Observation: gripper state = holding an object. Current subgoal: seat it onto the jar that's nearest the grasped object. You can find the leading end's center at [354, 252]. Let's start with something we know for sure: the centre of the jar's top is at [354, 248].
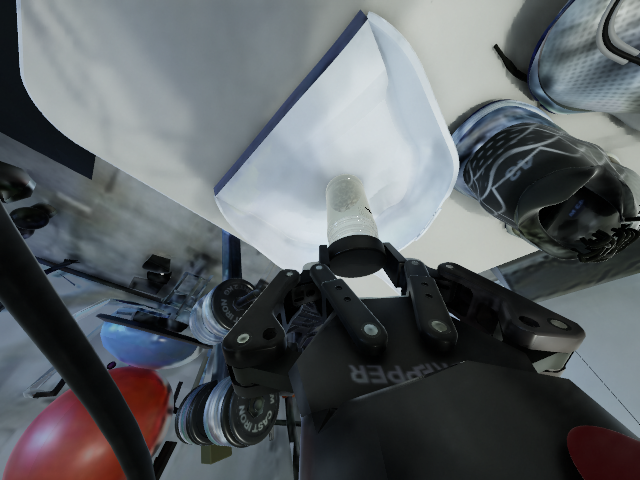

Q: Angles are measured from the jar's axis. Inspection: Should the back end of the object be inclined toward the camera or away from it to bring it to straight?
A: The back end should be inclined 10° toward the camera.
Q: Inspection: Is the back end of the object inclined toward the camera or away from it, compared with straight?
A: The back end is inclined 10° away from the camera.
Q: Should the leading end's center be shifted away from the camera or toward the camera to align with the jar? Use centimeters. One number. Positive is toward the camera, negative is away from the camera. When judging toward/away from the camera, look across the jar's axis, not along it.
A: -0.08
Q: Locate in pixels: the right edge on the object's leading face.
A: [383, 247]
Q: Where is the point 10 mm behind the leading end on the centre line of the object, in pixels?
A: [356, 262]
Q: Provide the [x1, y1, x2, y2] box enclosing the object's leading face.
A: [325, 234, 383, 266]
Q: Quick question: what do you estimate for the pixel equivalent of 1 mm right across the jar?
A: 1.1
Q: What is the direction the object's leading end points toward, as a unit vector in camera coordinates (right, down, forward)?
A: [-0.03, -0.80, 0.60]
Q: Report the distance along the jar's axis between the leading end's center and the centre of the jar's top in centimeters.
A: 0.55 cm
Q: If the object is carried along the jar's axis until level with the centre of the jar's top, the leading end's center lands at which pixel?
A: [353, 247]
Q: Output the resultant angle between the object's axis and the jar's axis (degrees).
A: 10 degrees
